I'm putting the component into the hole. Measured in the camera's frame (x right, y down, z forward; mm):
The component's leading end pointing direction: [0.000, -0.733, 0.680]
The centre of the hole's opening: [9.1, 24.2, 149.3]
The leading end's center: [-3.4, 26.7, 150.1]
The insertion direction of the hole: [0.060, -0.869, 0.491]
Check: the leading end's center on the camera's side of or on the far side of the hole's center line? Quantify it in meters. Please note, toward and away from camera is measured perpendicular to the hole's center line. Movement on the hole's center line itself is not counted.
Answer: Far side, 0.0019 m
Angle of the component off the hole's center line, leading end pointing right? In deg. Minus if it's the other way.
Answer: -3
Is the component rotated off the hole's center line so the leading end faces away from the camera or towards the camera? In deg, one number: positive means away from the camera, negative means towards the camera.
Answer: 13
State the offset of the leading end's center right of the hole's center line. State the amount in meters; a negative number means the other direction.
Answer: -0.0123
